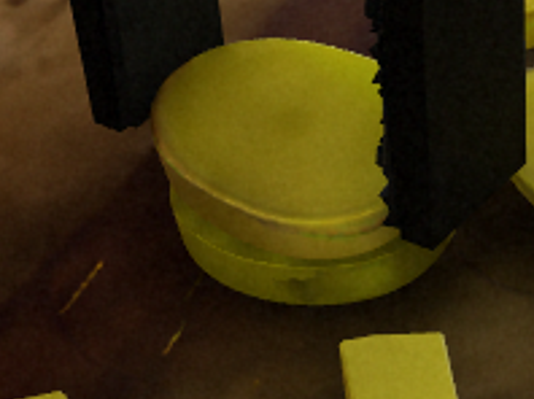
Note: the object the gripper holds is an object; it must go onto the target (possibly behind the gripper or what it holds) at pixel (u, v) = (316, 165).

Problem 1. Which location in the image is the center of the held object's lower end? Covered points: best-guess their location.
(297, 167)
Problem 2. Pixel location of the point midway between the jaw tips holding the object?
(303, 137)
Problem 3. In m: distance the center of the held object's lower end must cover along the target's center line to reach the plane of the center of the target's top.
0.003 m
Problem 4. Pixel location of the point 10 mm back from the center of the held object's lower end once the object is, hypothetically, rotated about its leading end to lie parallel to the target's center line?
(292, 122)
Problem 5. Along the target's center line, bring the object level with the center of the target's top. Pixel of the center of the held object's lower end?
(299, 181)
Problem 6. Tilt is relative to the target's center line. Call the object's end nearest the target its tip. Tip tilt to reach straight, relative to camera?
4° toward the camera.
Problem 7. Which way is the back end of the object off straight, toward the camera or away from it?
Toward the camera, by 4°.
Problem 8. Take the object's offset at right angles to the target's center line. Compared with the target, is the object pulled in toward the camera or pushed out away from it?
Pulled in
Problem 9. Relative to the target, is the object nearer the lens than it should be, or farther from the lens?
Nearer
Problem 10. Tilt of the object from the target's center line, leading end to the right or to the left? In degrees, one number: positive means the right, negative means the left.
2
